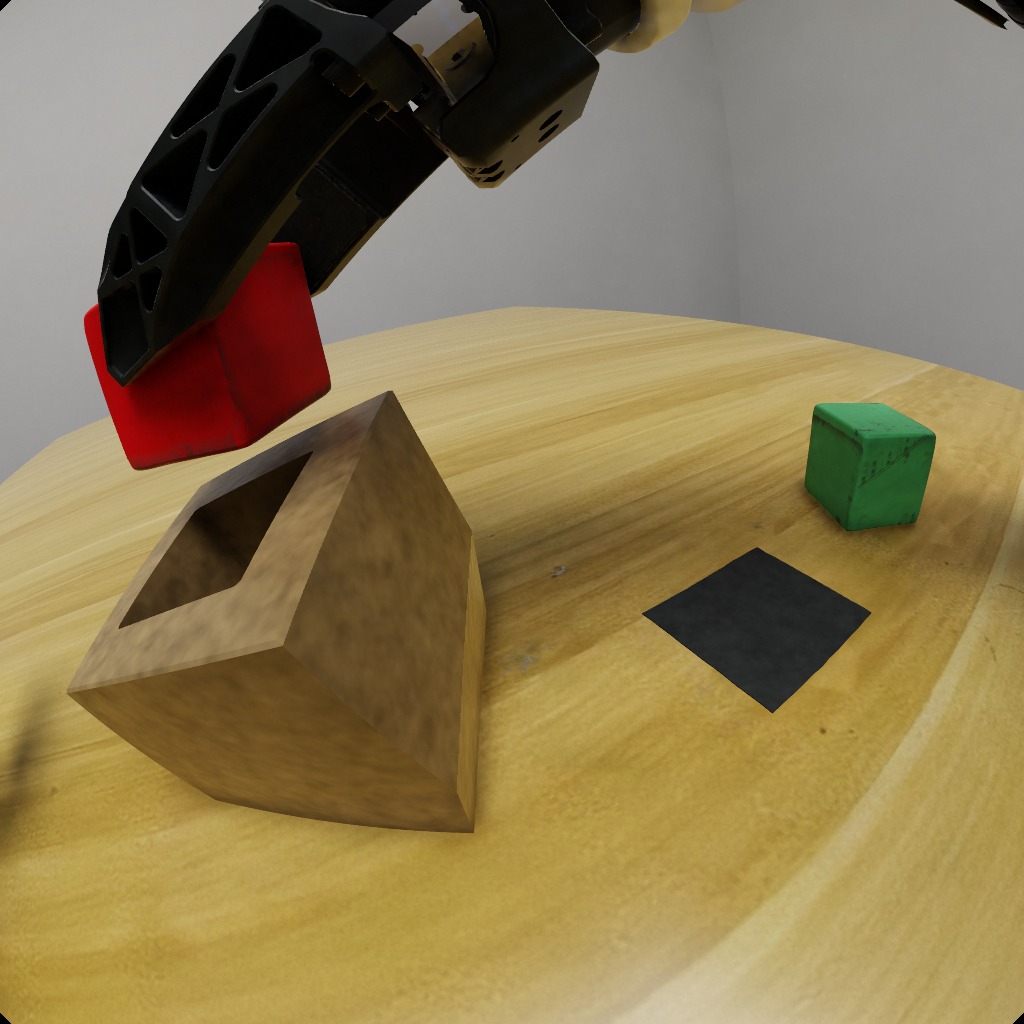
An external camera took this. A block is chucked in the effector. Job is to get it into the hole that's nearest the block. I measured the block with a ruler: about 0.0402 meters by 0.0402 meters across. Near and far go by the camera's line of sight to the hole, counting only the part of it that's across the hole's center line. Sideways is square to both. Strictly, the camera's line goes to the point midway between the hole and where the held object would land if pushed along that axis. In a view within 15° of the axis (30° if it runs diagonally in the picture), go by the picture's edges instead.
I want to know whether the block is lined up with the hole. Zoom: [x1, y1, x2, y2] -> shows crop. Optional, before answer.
[10, 270, 480, 740]
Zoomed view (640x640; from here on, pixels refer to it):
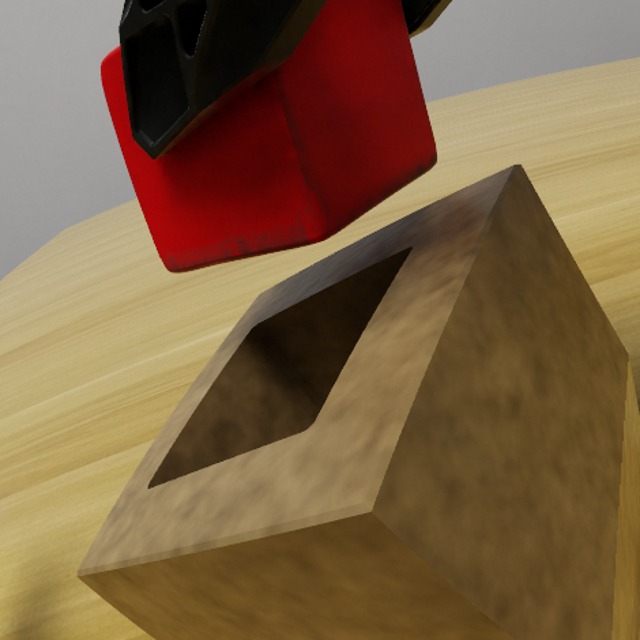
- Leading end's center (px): (304, 217)
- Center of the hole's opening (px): (274, 364)
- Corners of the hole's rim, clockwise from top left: (253, 326), (415, 244), (311, 428), (144, 490)
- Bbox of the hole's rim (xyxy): [144, 244, 415, 490]
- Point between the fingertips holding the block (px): (228, 116)
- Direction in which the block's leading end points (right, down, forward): [0.16, 0.87, 0.47]
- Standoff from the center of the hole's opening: 11.1 mm
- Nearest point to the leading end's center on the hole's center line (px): (229, 308)
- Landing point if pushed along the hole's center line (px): (338, 265)
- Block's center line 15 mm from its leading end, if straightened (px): (259, 148)
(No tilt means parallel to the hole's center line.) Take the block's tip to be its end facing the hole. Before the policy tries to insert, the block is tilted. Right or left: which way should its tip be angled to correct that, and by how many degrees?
Right, 15.1 degrees
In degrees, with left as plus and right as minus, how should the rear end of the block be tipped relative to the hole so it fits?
+15.1°
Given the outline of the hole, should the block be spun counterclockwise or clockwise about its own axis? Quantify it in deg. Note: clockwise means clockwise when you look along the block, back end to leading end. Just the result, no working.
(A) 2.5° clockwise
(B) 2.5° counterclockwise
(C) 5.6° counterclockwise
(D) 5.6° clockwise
C
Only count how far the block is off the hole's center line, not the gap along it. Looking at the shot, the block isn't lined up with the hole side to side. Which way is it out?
Right
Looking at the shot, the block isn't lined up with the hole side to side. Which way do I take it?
Left
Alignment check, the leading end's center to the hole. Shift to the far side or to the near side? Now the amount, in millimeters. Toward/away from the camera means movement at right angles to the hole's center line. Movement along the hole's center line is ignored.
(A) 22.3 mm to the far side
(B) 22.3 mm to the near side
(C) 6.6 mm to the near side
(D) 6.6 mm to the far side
B
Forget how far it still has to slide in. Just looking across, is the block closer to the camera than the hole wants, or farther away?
farther away
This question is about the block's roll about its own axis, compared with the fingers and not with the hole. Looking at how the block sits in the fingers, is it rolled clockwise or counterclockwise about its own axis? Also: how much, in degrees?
5.0° clockwise
